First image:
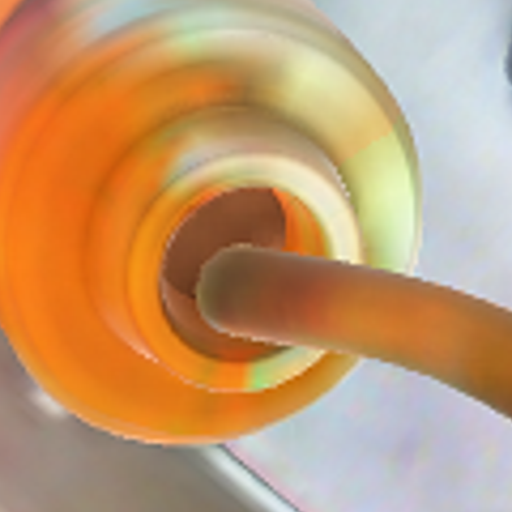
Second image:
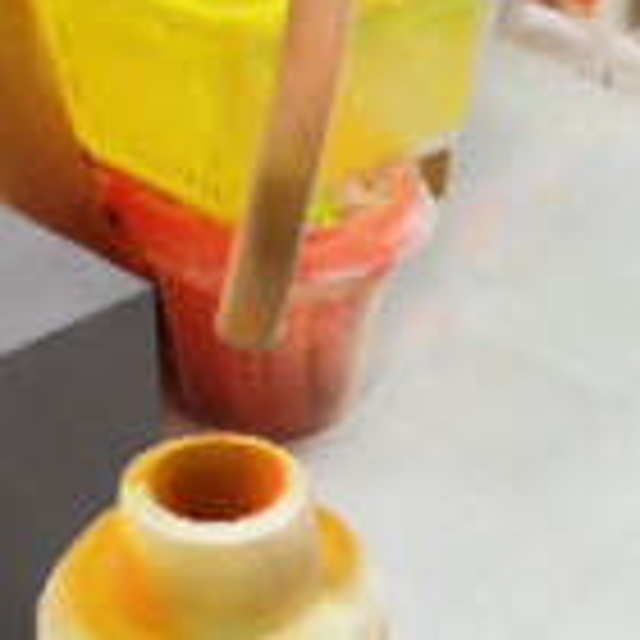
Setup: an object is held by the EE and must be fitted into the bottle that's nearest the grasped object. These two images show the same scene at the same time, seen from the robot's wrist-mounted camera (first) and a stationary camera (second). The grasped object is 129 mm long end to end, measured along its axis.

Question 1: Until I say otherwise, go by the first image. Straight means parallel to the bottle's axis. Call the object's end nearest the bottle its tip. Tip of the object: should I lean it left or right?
Right.
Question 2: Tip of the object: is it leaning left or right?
Left.
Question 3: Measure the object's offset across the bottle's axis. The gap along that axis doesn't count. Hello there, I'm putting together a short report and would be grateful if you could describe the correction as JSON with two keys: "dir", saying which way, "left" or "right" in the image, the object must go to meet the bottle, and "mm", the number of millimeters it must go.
{"dir": "right", "mm": 4.0}
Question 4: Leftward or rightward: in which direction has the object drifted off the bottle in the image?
Leftward
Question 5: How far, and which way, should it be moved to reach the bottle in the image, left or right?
4.0 mm right
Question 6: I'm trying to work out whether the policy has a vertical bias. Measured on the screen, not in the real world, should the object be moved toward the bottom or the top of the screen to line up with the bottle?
Bottom
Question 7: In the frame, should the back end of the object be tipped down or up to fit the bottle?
down
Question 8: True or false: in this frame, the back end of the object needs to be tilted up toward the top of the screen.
False
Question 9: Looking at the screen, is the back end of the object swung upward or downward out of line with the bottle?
upward
